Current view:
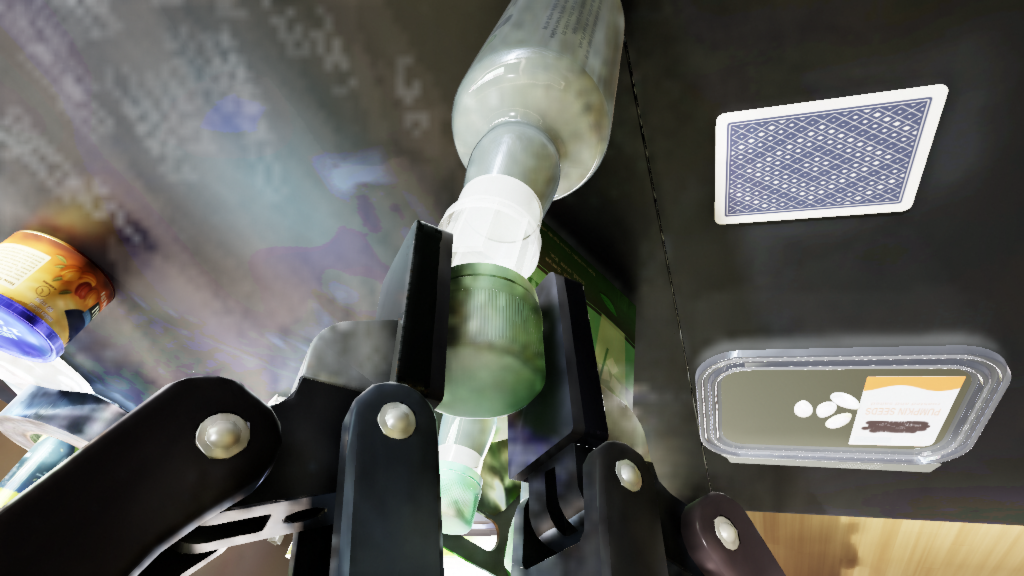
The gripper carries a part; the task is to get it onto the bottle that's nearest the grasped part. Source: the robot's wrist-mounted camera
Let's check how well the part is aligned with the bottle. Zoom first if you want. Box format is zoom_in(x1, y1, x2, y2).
zoom_in(370, 220, 620, 470)
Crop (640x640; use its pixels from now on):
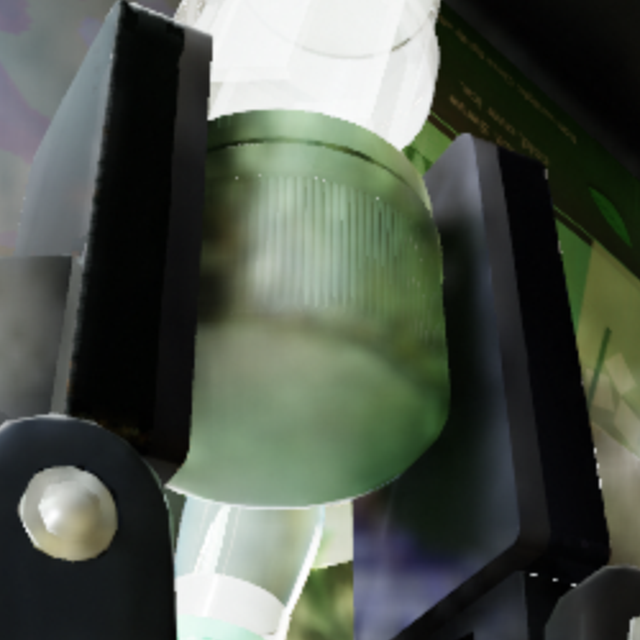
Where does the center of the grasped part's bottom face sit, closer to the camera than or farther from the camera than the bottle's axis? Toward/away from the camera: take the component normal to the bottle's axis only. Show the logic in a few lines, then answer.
Leading end at [279, 219], bottle at [270, 155]
Gap along the axis ≈ 5.1 mm
Pushed straight on, it lands at [293, 175]
Its miss has a component of 10.6 px farther from the camera
Scale that way ≈ 8.06 px/mm
Offset = 10.6 / 8.06 = 1.3 mm
Answer: Farther
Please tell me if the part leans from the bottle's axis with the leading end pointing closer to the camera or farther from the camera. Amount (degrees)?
Farther, 4°
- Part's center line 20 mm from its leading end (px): [275, 424]
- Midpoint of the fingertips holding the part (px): [288, 155]
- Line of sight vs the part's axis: 47°
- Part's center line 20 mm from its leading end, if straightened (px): [212, 420]
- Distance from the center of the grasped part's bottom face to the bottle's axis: 2.7 mm
